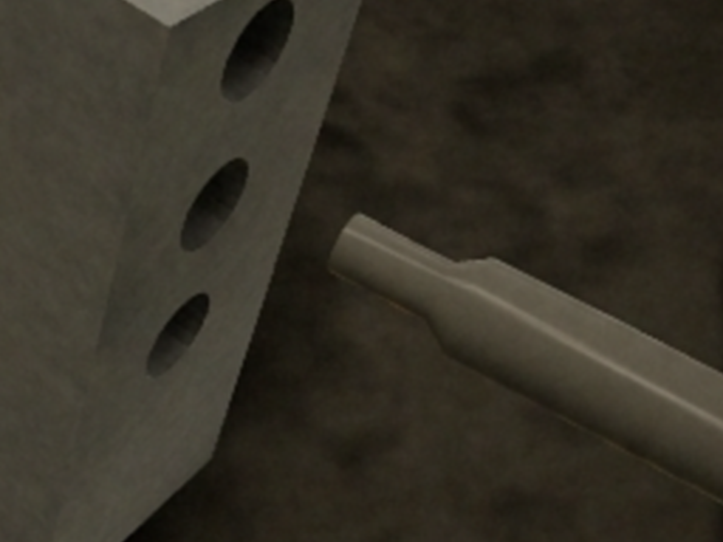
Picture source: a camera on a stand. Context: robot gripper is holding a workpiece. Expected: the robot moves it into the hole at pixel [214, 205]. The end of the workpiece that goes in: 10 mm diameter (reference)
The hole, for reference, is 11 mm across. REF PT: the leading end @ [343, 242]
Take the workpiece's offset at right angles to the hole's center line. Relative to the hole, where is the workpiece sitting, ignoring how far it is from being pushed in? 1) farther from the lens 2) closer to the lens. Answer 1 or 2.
2

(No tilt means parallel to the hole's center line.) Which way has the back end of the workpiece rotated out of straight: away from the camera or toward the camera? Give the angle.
Away from the camera, 2.8°

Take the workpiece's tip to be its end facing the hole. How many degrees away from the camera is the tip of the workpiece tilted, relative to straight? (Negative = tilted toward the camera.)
-2.8°

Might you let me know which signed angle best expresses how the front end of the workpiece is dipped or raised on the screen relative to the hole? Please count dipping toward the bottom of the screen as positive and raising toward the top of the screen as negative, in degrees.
+5.2°

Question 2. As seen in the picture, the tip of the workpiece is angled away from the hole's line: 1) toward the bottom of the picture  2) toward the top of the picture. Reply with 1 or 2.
1

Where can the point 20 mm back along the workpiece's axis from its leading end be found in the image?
[537, 342]

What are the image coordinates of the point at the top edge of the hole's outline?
[244, 158]

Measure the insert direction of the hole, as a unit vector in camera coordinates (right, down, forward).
[-0.81, -0.53, 0.27]

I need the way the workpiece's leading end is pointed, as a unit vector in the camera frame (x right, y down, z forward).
[-0.86, -0.45, 0.23]

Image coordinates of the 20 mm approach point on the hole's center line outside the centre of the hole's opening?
[377, 311]

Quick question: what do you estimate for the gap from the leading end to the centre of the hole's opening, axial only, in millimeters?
15.3

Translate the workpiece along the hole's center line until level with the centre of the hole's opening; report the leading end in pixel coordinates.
[214, 158]
